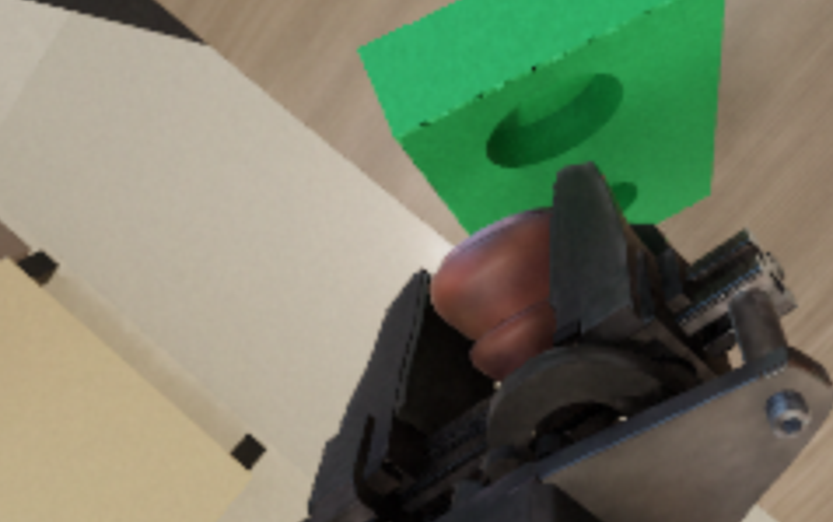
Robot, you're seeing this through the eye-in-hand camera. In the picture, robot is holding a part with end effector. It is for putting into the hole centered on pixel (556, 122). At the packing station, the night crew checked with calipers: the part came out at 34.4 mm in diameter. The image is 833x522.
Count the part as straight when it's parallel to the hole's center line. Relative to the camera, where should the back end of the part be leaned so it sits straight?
Toward the camera
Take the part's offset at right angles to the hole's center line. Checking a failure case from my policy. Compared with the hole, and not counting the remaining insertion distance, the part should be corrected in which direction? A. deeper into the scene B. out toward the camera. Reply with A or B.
A
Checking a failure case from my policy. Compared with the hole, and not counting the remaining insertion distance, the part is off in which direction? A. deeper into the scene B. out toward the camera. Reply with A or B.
B
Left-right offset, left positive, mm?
23 mm
